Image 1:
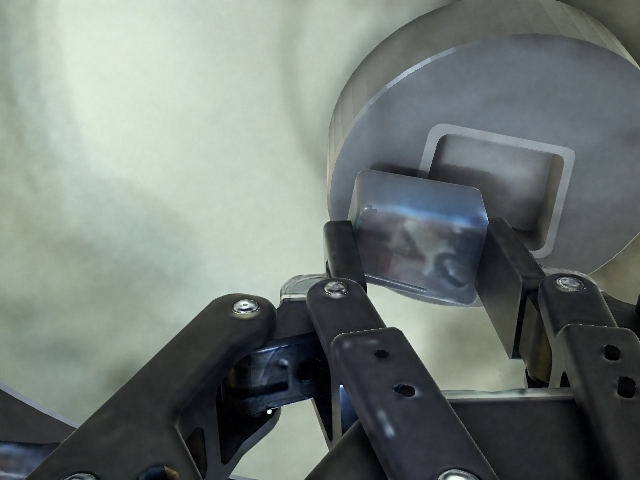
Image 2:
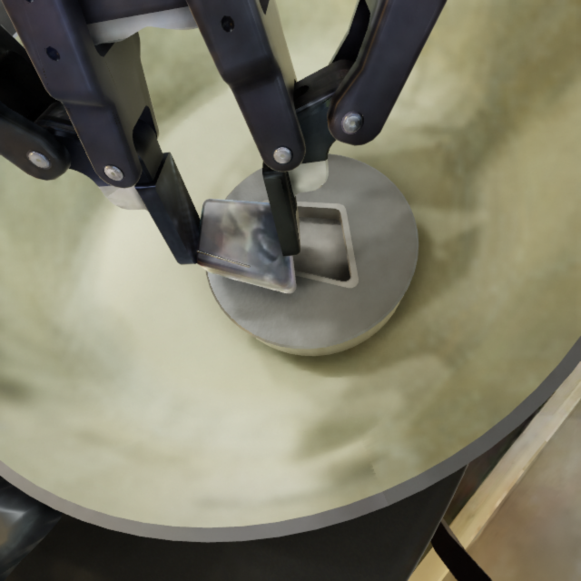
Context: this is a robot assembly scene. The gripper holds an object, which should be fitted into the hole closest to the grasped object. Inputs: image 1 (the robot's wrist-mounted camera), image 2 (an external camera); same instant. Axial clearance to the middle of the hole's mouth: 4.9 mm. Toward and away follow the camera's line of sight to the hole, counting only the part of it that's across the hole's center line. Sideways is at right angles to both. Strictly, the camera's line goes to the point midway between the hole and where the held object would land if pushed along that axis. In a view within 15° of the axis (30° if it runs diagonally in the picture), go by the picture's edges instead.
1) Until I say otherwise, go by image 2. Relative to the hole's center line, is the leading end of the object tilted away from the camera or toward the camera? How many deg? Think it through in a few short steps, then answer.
Leading end at [254, 252]
10 mm back along its center line: [247, 243]
If it were straight, that would be at [247, 242]
The difference has a component of 1.5 px toward the camera
At about 2.09 px/mm, that's 1.5 / 2.09 = 0.7 mm
Its tail end leans asin(0.7 / 10) = 4° that way, so its leading end points away from the camera
So: Away, 4 degrees
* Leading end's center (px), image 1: [416, 221]
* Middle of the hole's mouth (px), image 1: [494, 196]
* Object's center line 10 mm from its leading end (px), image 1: [420, 246]
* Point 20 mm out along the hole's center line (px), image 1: [509, 243]
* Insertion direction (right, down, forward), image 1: [0.02, -0.67, 0.74]
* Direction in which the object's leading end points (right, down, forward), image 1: [0.01, -0.72, 0.69]
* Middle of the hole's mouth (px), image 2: [305, 240]
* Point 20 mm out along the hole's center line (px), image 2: [298, 217]
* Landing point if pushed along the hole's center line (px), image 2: [257, 256]
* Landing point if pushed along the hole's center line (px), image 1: [414, 211]
